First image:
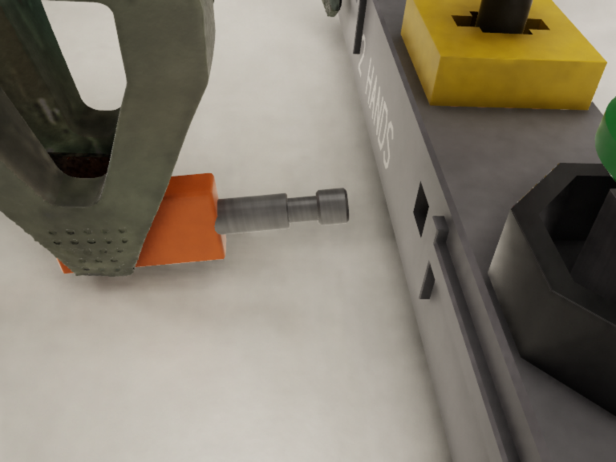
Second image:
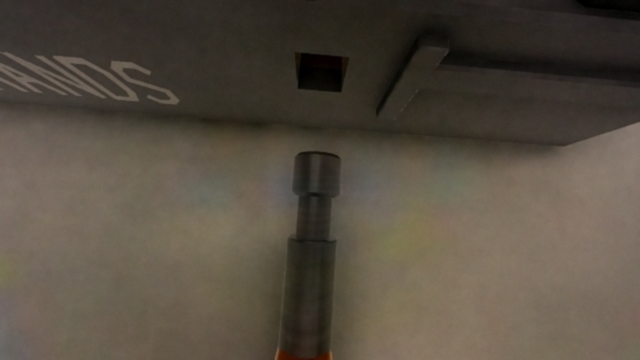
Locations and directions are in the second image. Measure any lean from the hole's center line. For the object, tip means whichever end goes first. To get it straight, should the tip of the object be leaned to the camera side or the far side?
Lean it 7.5° to the far side.
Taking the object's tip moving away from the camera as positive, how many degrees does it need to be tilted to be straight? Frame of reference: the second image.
7.5°
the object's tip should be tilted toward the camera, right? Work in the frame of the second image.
no
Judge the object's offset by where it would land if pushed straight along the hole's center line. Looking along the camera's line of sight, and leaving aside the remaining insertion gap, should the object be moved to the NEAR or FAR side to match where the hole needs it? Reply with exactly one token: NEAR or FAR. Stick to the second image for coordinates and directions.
FAR
